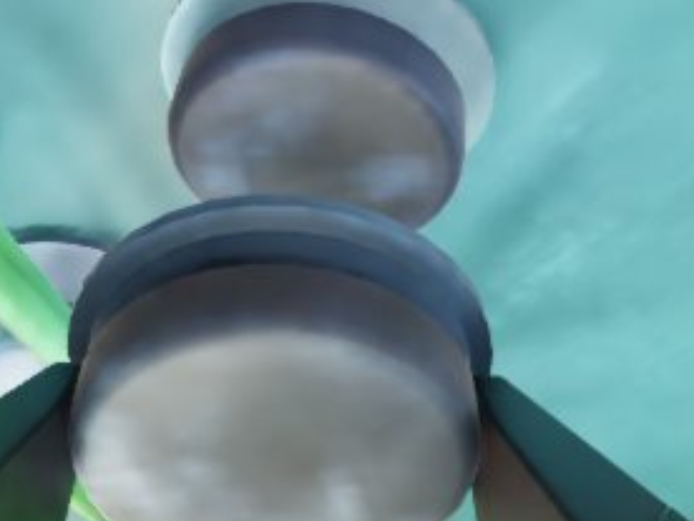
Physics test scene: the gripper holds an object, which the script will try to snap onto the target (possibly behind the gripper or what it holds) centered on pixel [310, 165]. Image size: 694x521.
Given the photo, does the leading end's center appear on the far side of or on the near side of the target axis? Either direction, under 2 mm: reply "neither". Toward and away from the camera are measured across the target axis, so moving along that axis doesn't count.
far side

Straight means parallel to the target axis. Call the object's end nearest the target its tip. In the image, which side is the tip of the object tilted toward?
Left

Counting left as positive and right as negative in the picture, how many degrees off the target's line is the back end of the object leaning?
-5°

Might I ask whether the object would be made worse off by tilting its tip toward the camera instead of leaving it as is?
No

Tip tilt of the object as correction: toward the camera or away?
As correction, the tip should be tilted 8° toward the camera.

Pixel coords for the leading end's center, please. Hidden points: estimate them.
(280, 347)

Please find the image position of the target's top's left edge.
(166, 139)

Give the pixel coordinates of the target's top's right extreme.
(456, 191)

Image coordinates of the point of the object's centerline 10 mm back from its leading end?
(276, 411)

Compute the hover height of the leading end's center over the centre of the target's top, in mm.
29.1

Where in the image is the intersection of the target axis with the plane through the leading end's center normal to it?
(282, 328)

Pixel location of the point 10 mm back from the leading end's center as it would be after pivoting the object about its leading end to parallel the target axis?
(268, 417)

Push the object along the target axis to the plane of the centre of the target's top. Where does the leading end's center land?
(308, 184)
